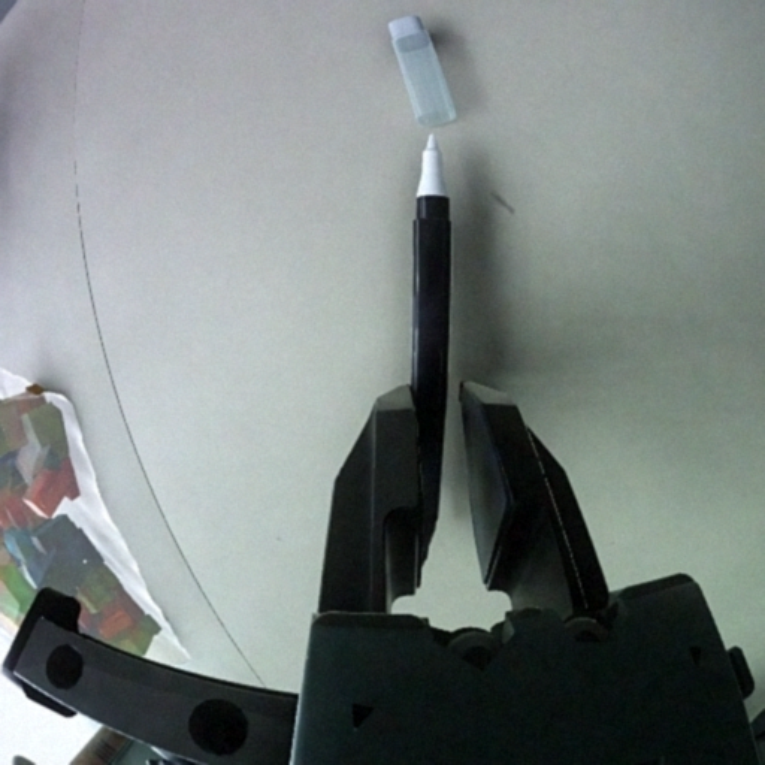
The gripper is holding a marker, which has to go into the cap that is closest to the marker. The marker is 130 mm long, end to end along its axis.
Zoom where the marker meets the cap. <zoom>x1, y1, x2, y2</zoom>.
<zoom>380, 60, 540, 220</zoom>
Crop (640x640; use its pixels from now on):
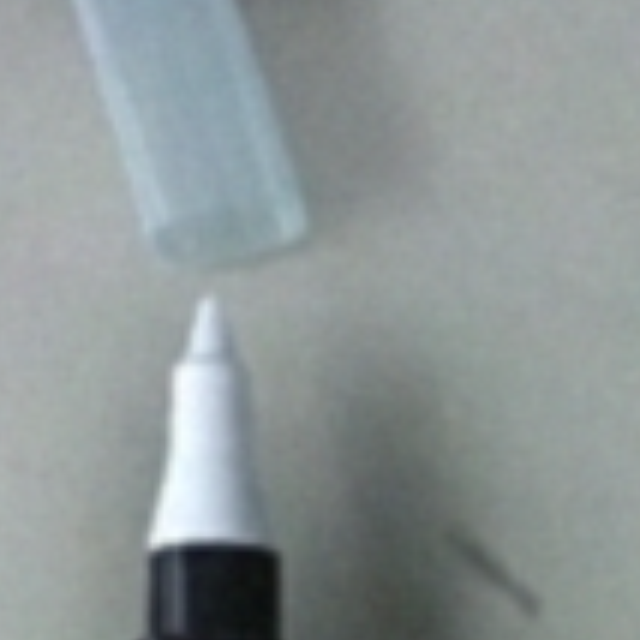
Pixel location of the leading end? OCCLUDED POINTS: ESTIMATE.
x=211, y=295
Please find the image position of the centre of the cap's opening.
x=230, y=234
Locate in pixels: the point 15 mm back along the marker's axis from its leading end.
x=214, y=516
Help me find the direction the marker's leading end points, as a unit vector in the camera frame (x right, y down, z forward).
[0.00, -0.96, -0.29]
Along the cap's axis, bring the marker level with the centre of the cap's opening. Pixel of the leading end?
x=189, y=219
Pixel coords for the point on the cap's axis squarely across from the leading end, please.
x=252, y=308
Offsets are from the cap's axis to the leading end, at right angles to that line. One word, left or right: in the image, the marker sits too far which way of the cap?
left
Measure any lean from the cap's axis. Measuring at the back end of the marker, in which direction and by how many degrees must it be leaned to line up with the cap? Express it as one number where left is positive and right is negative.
-14°
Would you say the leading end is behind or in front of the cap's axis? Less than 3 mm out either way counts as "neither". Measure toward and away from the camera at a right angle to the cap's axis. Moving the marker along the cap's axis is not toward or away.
In front
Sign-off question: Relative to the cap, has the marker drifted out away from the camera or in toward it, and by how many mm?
In toward the camera, 4.5 mm
